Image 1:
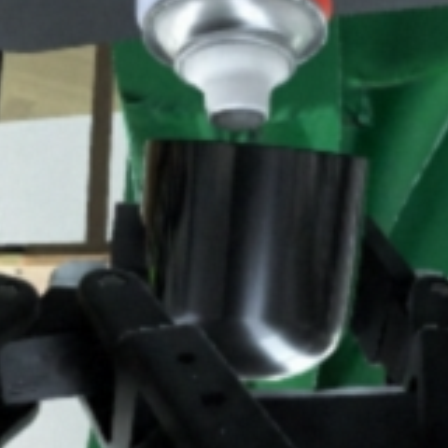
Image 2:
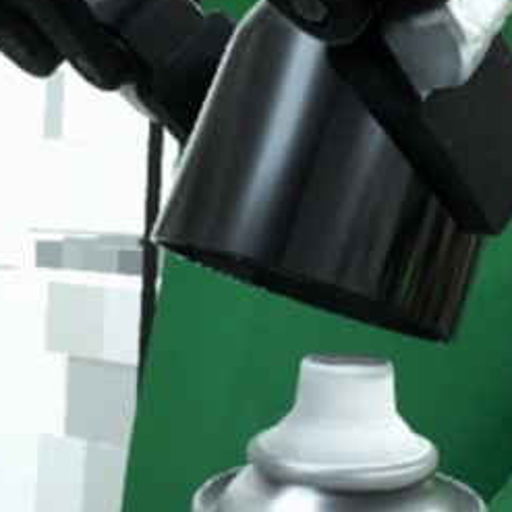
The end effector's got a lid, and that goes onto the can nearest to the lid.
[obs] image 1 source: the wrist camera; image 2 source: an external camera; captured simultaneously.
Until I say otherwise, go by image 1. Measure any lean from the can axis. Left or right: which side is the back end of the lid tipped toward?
Left
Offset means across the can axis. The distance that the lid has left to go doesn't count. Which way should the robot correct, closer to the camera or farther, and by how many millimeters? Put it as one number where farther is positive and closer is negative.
+6.8 mm
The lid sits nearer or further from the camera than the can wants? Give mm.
Nearer, 6.8 mm.
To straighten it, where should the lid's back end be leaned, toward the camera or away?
It should be leaned toward the camera.
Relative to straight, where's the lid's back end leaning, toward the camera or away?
It's leaning away from the camera.
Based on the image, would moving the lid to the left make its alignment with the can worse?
No
